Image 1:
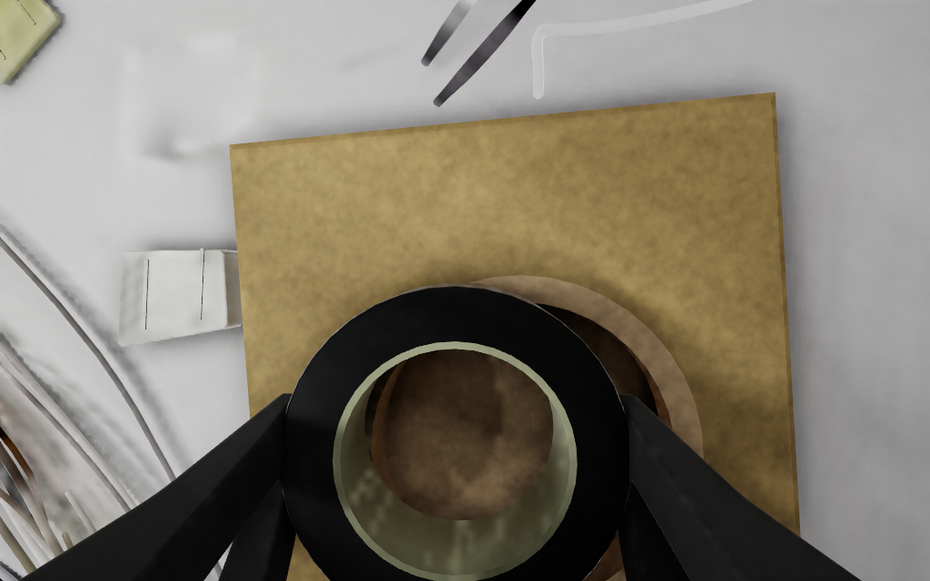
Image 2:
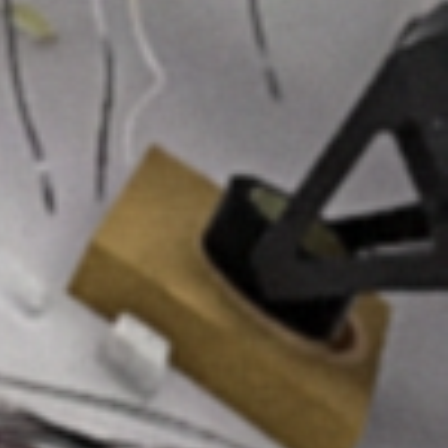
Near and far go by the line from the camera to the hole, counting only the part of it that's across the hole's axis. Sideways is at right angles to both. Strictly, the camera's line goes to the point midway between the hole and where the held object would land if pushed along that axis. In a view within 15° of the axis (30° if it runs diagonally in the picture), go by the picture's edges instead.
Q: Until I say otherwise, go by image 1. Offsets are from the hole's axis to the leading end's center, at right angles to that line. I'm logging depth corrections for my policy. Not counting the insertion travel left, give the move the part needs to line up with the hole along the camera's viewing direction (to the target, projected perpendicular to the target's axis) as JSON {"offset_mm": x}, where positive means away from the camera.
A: {"offset_mm": 3}

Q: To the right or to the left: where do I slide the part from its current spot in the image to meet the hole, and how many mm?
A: To the right, 13 mm

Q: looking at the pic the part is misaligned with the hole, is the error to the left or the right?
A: to the left

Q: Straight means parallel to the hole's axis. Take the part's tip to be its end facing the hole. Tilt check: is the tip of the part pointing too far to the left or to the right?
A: left

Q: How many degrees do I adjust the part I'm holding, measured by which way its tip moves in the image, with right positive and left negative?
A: 4.7°

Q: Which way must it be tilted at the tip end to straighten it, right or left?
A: right
